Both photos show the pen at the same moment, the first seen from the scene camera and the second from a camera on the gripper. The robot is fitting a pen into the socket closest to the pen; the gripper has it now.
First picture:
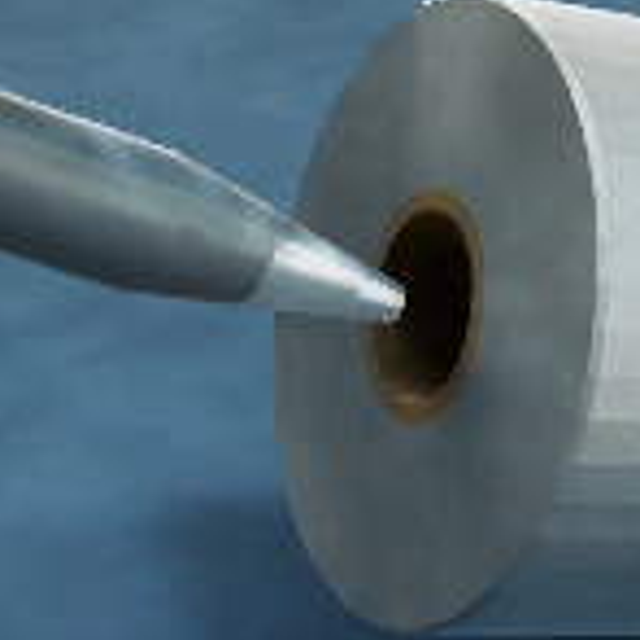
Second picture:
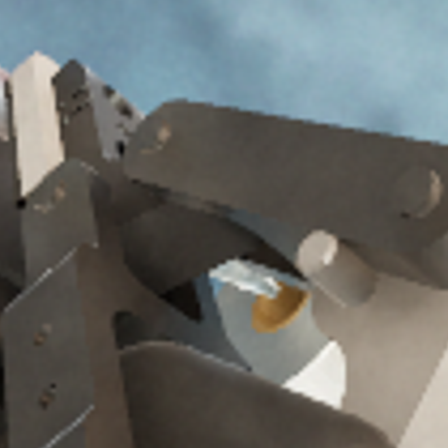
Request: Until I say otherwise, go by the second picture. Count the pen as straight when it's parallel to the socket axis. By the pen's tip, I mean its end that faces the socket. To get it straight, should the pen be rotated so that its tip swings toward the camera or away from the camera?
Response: Toward the camera
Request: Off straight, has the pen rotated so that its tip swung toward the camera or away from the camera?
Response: Away from the camera
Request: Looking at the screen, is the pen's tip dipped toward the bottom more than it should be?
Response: No
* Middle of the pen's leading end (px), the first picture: (393, 303)
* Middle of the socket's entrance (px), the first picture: (421, 305)
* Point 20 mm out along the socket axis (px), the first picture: (161, 282)
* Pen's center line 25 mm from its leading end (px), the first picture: (85, 200)
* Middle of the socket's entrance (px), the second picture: (282, 297)
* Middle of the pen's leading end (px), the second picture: (273, 291)
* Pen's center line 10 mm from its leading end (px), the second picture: (243, 270)
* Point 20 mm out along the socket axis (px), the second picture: (215, 241)
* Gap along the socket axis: 2 mm
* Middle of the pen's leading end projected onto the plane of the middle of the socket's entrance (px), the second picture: (281, 298)
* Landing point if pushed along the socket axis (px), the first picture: (423, 306)
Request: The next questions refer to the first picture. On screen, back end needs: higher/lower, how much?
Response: Lower, 11°
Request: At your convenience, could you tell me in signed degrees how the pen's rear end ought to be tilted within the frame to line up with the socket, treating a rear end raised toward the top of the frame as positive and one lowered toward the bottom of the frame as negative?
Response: -11°
